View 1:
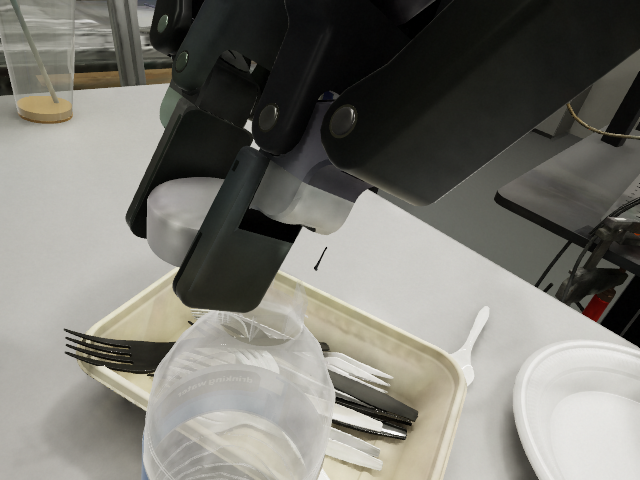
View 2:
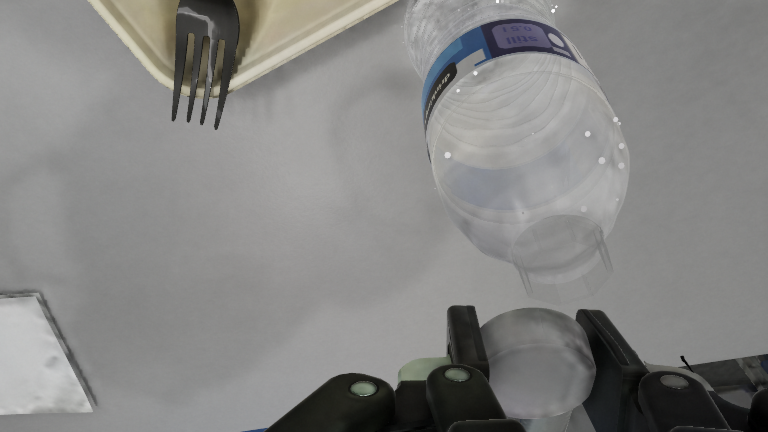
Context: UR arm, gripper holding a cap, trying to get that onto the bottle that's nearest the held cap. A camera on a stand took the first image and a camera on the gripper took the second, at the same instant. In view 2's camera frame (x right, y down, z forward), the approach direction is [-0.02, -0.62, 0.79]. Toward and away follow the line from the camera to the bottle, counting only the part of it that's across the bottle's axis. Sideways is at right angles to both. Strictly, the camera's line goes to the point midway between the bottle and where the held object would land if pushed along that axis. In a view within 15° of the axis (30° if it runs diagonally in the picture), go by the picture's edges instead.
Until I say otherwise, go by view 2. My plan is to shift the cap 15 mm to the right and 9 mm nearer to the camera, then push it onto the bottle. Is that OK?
Not yet. Tilt the cap's back end 3 degrees to the right, pivoting on its leading end. Then make that move, and push it straight on.
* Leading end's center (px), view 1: (207, 241)
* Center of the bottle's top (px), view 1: (266, 290)
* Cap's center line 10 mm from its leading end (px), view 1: (209, 207)
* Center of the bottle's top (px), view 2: (566, 273)
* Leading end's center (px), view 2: (527, 346)
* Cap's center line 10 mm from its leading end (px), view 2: (533, 377)
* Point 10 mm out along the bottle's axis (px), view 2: (576, 301)
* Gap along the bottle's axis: 12 mm
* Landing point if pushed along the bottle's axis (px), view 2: (518, 310)
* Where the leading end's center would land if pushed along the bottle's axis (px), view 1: (203, 278)

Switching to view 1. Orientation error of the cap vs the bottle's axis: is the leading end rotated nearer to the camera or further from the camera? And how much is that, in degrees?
3 degrees nearer
